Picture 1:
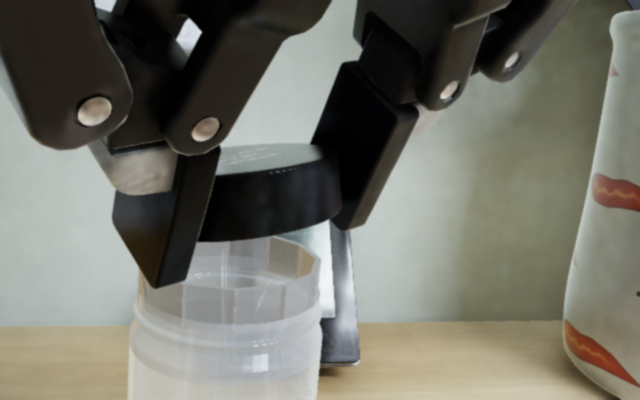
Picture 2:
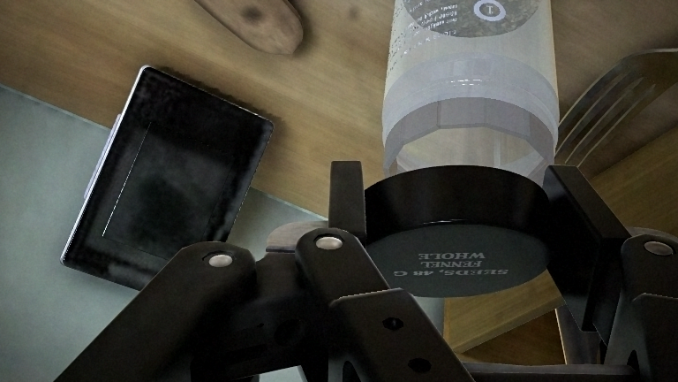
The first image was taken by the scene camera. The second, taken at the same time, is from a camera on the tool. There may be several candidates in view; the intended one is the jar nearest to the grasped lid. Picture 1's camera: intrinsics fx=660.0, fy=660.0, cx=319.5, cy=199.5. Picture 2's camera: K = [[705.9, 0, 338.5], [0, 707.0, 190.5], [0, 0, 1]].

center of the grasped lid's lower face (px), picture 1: [242, 214]
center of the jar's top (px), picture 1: [232, 256]
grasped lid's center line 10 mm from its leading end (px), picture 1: [237, 172]
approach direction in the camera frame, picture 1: [-0.09, 0.97, 0.24]
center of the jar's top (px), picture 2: [467, 178]
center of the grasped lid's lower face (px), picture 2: [447, 213]
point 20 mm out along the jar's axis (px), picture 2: [466, 249]
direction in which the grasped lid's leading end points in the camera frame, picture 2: [0.01, -0.89, 0.46]
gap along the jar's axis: 8.8 mm
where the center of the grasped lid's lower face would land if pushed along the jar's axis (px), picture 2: [448, 184]
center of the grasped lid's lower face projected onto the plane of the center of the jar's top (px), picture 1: [240, 249]
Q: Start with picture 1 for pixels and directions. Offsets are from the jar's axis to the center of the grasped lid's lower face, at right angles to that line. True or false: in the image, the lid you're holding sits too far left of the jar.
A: False
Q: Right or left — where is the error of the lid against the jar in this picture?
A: Right
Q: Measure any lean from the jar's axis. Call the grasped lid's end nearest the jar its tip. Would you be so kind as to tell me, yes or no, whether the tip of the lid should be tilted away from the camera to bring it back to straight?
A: Yes
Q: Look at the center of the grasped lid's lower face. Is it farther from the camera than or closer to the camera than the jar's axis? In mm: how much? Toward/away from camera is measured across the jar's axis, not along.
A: farther, 4.9 mm
